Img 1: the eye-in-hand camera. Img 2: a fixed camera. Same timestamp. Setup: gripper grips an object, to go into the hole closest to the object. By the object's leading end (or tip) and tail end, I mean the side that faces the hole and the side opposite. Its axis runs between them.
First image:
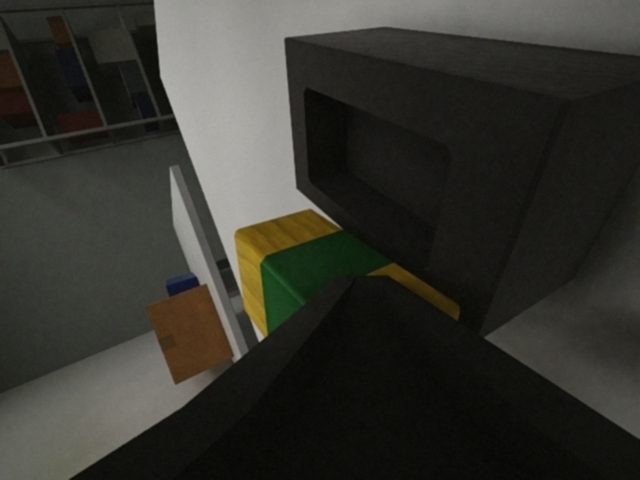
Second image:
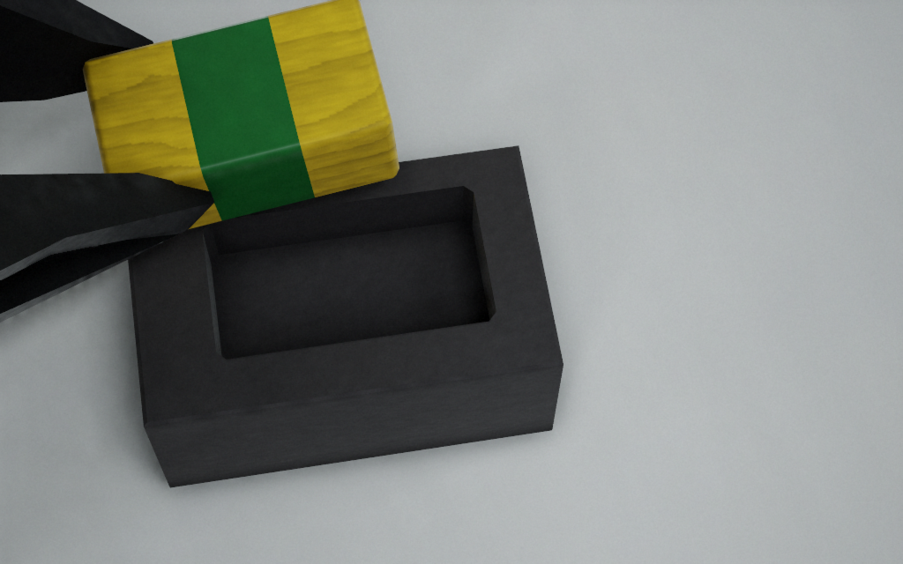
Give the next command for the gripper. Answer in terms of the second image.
Tilt the object's tail end 3.3 degrees right and 5.3 degrees away from the camera, pivoting on its leading end. Twist it 5.2 degrees clockwise, as seen from its tail end. Shift the object 13 mm right and 23 mm toward the camera. Then push it straight in.

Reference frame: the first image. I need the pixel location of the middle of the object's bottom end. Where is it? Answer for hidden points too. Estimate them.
(367, 289)

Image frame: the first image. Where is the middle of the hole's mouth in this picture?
(357, 170)

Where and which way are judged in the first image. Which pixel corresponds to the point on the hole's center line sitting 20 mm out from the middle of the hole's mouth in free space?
(274, 195)

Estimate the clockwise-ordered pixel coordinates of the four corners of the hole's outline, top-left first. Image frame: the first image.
(303, 85), (453, 147), (426, 275), (308, 181)

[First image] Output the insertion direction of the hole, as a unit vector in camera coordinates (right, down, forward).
[0.86, -0.33, 0.39]

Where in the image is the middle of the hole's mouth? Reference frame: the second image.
(347, 270)

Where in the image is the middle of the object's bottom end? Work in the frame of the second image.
(253, 146)

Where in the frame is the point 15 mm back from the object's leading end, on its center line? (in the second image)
(241, 109)

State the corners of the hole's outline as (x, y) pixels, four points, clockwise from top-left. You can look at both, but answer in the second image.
(201, 222), (472, 184), (497, 319), (217, 360)

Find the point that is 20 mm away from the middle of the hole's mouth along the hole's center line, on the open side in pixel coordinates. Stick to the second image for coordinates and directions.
(342, 216)

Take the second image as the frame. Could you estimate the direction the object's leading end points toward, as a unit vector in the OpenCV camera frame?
[0.03, 0.33, 0.94]

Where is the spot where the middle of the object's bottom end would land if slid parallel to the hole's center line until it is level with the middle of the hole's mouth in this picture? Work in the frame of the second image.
(256, 161)

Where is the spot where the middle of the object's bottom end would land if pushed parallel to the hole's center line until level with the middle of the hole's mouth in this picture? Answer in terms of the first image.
(386, 281)
